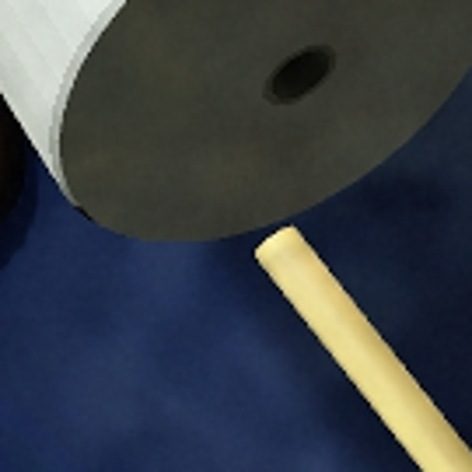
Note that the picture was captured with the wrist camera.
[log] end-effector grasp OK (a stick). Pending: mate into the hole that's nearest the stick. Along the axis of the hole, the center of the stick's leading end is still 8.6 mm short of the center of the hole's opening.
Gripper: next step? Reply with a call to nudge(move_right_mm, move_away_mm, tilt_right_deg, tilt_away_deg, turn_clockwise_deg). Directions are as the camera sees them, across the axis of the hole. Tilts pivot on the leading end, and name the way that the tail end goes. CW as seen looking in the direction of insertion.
nudge(9.3, -4.2, -3, -15, 0)
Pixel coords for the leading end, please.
(274, 240)
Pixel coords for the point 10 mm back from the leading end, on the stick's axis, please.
(352, 337)
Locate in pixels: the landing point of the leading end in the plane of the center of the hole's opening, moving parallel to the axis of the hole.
(220, 164)
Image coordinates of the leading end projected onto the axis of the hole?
(357, 151)
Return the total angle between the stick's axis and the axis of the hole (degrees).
16
